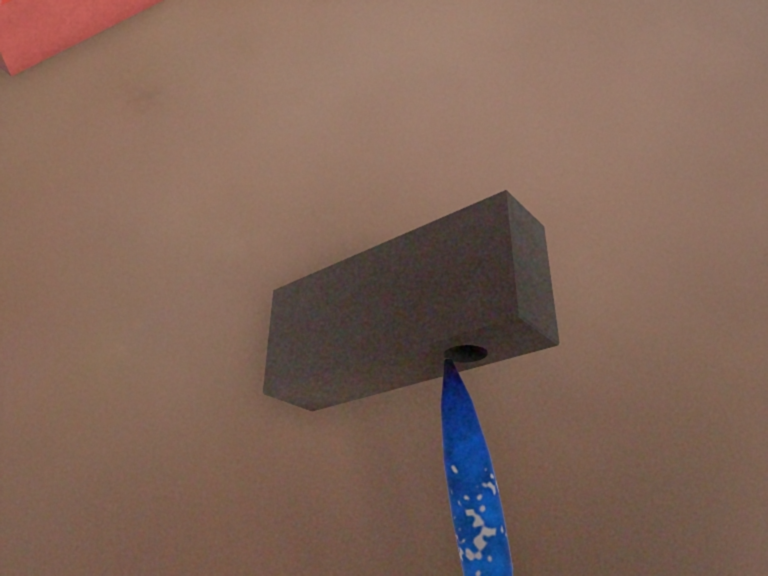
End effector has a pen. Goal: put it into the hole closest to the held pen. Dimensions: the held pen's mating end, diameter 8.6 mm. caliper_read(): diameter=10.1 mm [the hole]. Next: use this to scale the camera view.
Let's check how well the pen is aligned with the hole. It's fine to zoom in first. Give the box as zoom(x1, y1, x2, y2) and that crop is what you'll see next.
zoom(340, 300, 550, 510)
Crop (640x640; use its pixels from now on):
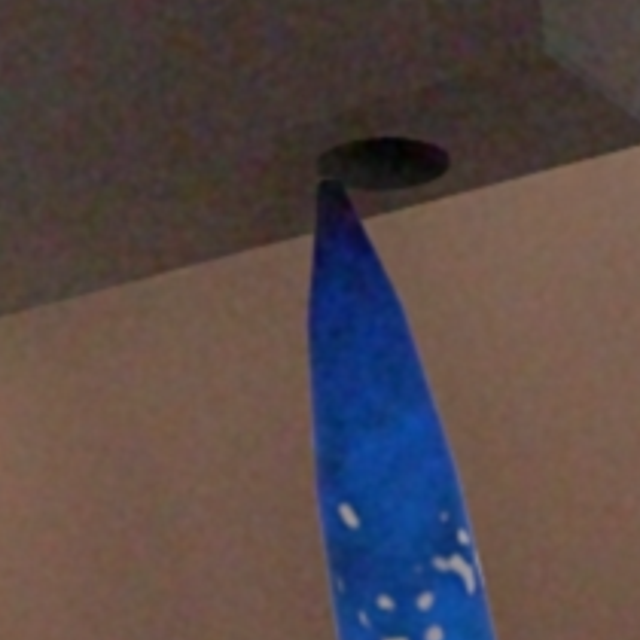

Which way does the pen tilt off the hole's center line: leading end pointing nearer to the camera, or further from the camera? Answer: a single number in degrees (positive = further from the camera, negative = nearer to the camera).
-16

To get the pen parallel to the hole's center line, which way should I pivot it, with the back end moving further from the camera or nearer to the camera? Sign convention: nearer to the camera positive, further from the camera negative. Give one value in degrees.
+16

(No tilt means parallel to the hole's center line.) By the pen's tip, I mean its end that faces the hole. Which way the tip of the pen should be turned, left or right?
It should be turned to the right.

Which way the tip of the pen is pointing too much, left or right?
It points too much to the left.

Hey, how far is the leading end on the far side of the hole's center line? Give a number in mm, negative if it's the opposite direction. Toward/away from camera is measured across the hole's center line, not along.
+1.0

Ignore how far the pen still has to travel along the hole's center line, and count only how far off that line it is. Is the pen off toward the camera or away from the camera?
away from the camera

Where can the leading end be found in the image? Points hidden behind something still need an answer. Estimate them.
(328, 178)

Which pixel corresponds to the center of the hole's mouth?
(382, 164)

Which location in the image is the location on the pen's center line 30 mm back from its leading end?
(406, 591)

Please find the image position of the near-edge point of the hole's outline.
(382, 137)

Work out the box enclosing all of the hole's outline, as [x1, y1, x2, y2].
[315, 137, 450, 190]

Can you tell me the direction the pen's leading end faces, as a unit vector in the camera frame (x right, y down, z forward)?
[-0.16, -0.96, 0.24]

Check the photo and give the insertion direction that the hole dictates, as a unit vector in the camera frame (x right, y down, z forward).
[0.01, -0.88, 0.48]

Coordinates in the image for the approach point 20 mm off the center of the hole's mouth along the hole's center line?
(397, 429)

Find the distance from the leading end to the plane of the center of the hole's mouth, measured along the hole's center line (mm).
0.5 mm

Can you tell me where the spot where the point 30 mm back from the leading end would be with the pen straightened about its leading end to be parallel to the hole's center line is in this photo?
(345, 588)

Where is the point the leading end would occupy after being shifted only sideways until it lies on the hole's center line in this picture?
(383, 171)

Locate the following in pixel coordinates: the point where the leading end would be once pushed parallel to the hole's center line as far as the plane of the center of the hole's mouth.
(328, 171)
